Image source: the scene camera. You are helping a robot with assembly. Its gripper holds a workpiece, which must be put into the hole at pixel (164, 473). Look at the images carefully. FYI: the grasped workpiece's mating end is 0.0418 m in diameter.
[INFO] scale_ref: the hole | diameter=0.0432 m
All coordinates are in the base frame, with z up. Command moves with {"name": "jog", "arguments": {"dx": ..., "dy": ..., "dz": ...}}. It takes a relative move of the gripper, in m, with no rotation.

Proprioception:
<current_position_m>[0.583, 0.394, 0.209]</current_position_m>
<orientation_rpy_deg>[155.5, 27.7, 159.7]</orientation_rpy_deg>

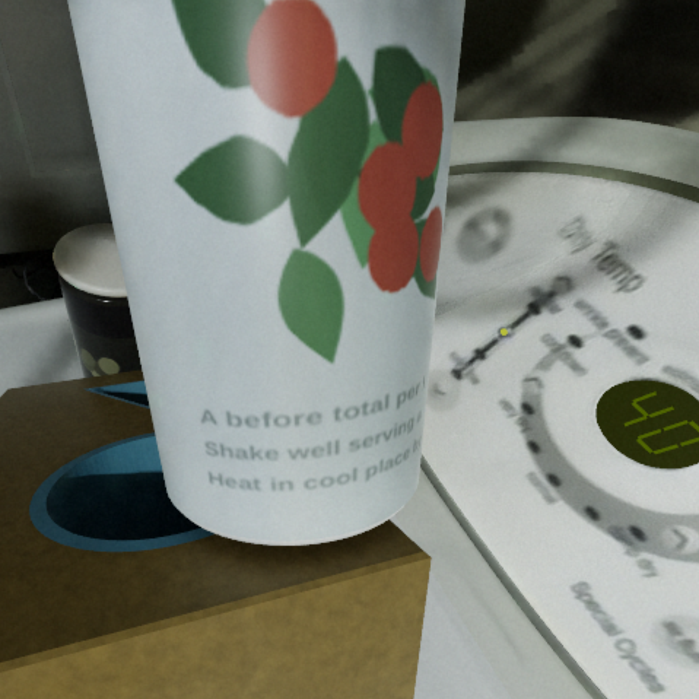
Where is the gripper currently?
[0.583, 0.394, 0.209]
